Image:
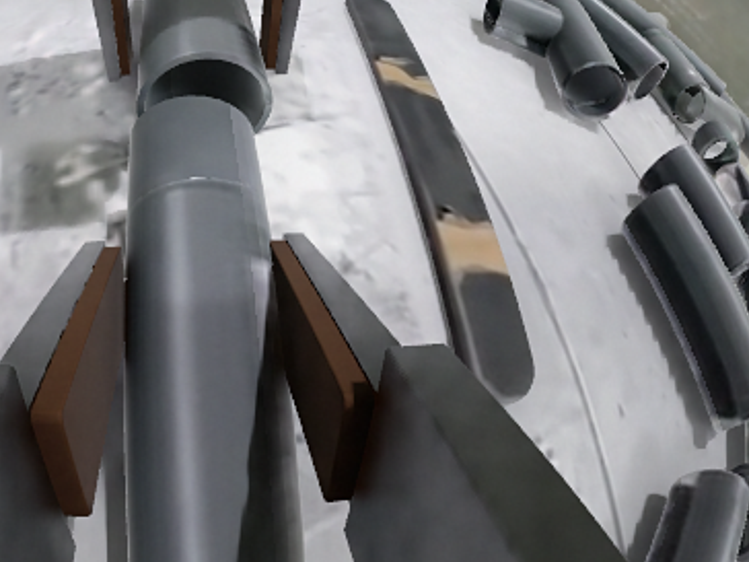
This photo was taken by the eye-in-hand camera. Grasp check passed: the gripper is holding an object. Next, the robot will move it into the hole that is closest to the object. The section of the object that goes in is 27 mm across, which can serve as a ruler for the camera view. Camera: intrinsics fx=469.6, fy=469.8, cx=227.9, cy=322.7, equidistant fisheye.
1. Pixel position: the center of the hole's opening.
(204, 106)
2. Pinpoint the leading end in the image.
(192, 142)
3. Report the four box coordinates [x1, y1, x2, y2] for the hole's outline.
[145, 57, 264, 147]
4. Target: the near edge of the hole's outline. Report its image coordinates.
(201, 57)
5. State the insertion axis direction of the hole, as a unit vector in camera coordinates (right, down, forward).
[-0.10, -0.91, 0.39]
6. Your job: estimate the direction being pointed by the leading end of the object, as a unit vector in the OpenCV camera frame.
[-0.06, -0.92, 0.38]
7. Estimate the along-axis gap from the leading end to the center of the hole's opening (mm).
16
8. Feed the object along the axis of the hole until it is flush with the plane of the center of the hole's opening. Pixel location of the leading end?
(189, 98)
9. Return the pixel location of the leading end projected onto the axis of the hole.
(209, 150)
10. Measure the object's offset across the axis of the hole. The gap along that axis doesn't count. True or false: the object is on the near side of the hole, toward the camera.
True
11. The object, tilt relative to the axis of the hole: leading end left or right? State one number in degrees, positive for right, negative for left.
2
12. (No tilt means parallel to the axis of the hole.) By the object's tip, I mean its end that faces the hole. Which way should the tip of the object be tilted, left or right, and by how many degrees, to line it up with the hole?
Left, 2 degrees
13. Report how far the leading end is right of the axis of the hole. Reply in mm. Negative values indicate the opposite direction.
-4
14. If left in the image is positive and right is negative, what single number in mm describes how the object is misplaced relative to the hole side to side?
+4 mm
